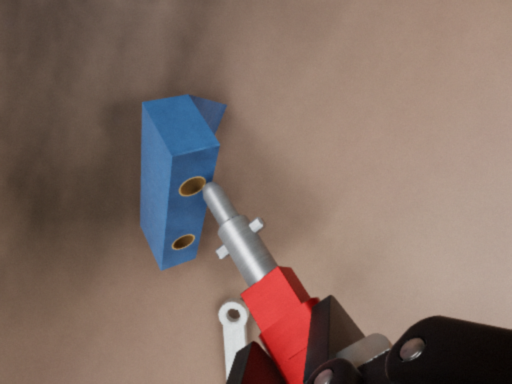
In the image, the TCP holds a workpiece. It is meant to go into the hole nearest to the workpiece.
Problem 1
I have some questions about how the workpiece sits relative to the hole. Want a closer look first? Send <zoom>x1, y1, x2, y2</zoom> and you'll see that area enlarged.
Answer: <zoom>170, 140, 270, 240</zoom>
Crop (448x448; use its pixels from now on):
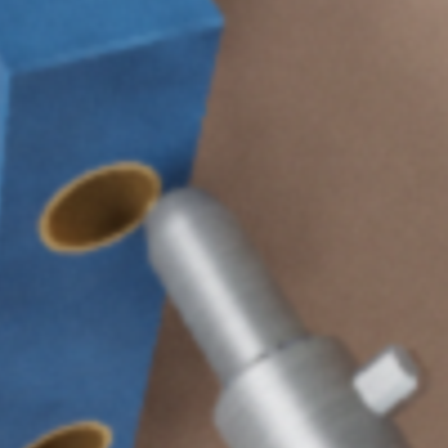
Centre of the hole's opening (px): [100, 208]
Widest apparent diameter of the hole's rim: 116 px
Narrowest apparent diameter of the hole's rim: 63 px
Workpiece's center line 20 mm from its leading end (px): [291, 400]
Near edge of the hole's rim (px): [83, 180]
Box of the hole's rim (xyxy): [46, 169, 153, 246]
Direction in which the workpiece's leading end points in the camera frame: [-0.50, -0.76, 0.41]
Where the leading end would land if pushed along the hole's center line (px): [157, 178]
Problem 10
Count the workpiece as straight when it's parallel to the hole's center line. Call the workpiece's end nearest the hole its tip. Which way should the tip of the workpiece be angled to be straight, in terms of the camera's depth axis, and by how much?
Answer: Away from the camera, 4°
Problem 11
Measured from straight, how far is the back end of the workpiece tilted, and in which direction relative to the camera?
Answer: 4°, away from the camera
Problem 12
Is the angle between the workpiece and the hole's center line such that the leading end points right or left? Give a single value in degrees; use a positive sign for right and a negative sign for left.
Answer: -1
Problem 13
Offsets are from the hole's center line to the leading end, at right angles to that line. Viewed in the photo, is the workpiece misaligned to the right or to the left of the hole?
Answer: Right
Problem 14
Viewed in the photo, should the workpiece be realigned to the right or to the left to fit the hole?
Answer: Left
